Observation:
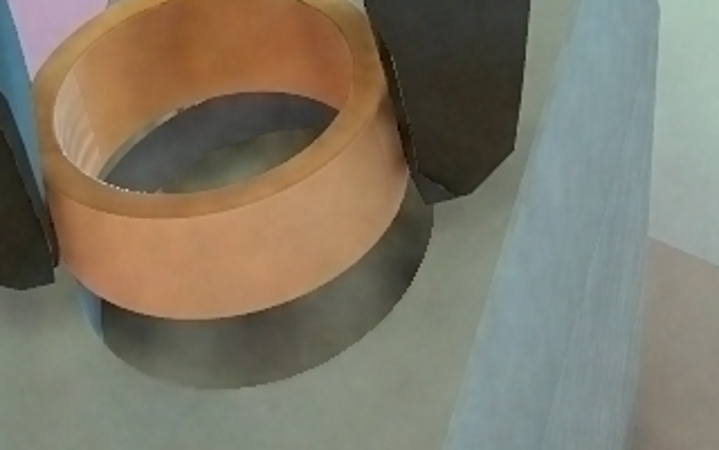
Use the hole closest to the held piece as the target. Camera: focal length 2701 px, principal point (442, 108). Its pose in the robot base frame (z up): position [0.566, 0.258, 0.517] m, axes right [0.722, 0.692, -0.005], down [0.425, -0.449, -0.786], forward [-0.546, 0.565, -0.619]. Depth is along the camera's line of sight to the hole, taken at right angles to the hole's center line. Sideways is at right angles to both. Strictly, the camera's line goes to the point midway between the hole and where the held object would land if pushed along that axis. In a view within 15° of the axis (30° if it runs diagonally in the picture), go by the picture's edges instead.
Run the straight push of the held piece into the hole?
Not yet. Swing the held piece's rear end 8 deg left and 8 deg closer to the camera, pivoting on its leading end. Then push it straight in.

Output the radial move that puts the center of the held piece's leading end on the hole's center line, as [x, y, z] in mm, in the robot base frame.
[0.5, 0.1, 0.0]

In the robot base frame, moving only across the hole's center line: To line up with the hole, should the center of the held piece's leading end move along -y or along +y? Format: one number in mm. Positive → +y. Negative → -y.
0

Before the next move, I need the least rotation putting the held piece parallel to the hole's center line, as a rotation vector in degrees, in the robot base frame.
[10, 4, 1]

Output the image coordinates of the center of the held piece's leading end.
(230, 189)

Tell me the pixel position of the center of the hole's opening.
(253, 229)

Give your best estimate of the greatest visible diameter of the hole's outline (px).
373

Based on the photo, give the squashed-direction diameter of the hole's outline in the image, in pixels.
287

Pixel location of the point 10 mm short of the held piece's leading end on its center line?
(212, 122)

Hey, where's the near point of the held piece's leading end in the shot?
(289, 303)

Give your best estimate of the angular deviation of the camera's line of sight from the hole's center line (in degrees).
39

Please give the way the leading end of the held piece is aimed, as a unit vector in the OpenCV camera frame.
[0.15, 0.74, 0.65]

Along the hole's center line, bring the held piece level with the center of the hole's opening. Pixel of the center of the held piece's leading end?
(249, 228)

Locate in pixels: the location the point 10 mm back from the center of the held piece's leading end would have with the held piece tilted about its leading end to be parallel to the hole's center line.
(204, 135)
